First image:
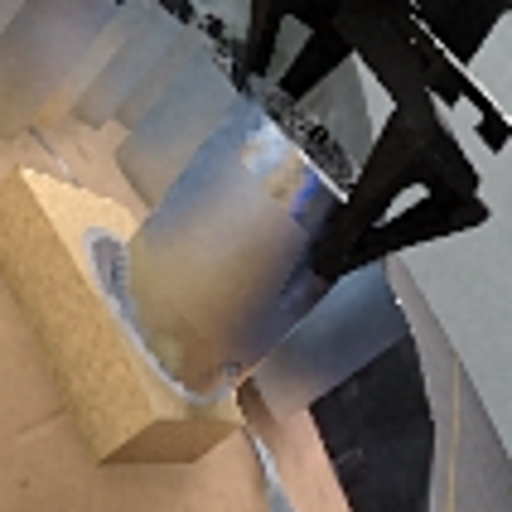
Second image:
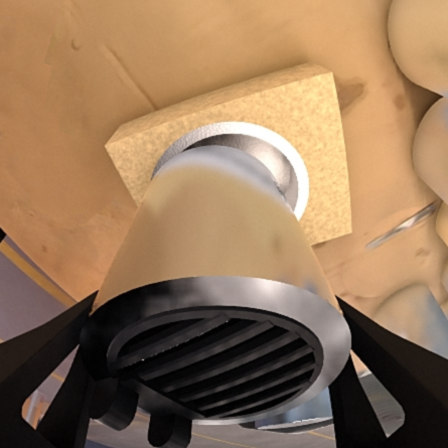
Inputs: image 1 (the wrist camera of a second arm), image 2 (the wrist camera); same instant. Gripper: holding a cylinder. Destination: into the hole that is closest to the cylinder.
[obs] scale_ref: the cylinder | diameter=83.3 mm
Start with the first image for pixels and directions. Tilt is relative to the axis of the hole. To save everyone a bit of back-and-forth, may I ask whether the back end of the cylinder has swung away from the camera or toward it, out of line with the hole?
Toward
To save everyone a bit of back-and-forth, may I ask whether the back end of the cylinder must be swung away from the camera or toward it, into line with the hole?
Away
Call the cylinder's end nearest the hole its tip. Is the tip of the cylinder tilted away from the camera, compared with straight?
Yes
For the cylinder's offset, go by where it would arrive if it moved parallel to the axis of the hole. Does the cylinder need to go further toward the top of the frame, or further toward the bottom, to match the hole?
Further toward the top
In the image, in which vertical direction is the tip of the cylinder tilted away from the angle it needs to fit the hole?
Down
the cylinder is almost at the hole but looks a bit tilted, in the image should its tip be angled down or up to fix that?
its tip should be angled up.
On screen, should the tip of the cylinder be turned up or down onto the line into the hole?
up
